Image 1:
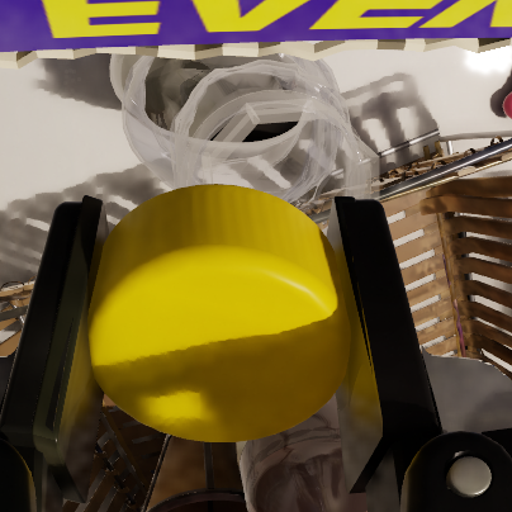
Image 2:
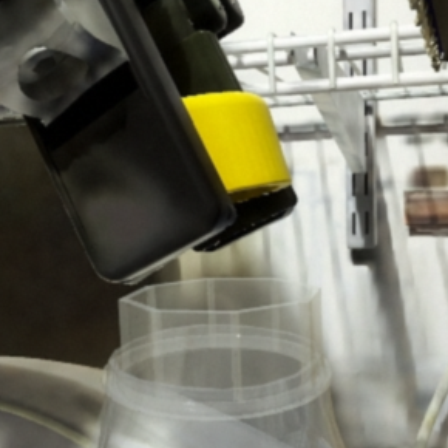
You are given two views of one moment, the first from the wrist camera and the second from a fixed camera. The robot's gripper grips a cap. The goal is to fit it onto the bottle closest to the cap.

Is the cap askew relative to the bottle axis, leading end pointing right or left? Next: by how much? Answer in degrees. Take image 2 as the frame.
Right, 12°
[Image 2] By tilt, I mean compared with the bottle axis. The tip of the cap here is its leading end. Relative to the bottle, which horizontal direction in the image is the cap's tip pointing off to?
Right
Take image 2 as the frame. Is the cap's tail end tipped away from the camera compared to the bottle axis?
Yes
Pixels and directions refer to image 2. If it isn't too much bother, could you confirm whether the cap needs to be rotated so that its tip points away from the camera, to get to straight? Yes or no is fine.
Yes
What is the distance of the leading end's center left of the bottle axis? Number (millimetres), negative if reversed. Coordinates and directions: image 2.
+4.6
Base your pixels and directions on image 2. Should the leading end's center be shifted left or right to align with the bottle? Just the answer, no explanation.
Right
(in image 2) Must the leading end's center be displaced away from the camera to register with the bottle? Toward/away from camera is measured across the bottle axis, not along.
No
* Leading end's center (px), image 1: (219, 287)
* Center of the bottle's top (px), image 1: (294, 199)
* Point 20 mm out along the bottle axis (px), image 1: (320, 246)
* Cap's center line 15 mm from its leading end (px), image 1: (218, 360)
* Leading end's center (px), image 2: (188, 211)
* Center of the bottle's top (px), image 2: (220, 292)
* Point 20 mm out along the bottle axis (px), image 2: (215, 158)
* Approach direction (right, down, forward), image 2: [0.05, 0.99, 0.12]
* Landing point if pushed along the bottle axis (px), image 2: (191, 277)
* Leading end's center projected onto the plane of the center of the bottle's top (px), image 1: (215, 257)
